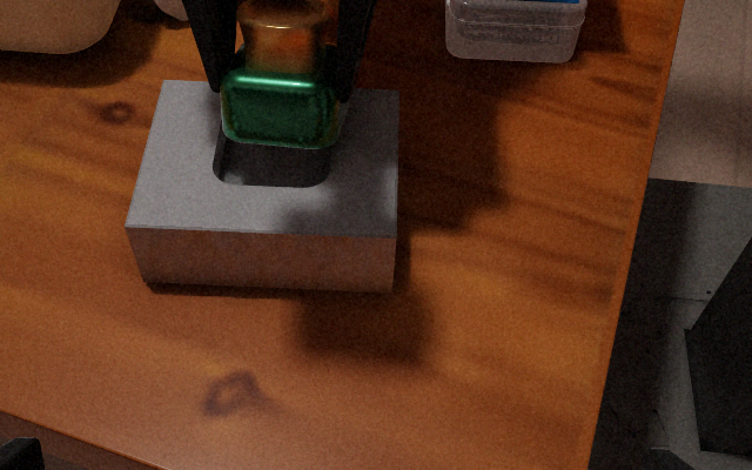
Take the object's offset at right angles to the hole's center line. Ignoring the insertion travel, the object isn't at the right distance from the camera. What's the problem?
It's too far from the camera.

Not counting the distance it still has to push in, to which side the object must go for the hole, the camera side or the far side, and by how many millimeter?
To the camera side, 1 mm.

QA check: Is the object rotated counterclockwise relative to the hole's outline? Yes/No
No

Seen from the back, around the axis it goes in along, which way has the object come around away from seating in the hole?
Clockwise

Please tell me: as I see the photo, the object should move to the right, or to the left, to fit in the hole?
To the left

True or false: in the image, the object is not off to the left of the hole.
True

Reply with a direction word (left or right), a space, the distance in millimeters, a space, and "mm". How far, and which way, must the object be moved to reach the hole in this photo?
left 5 mm

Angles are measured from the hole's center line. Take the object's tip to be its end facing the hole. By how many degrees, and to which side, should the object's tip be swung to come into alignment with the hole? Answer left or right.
2.8 degrees, right

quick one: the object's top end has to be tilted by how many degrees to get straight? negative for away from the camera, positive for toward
+18.6°

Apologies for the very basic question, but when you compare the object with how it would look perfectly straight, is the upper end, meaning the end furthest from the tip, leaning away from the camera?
Yes
